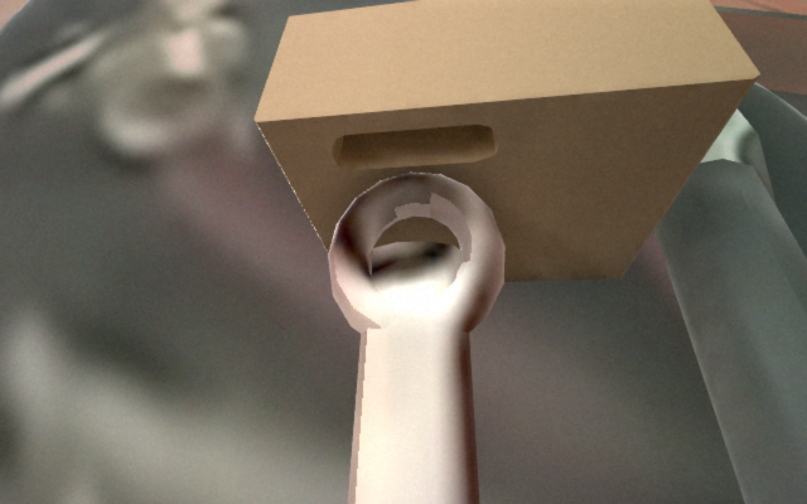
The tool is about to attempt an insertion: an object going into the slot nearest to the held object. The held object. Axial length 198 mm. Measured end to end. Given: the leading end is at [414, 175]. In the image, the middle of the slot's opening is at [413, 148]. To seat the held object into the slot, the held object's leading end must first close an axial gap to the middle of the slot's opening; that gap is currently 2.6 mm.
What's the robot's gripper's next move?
Swing the object's back end 2° towards the camera, pivoting on its leading end. Move the object 3.5 mm towards the camera. Then slide it straight in.
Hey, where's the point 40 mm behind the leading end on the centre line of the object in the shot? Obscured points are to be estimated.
[409, 437]
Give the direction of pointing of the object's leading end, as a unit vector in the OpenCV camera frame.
[0.03, -0.87, 0.50]
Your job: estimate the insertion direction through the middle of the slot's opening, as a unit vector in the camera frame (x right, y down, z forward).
[0.04, -0.85, 0.53]
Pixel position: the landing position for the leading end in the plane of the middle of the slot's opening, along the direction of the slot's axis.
[414, 164]
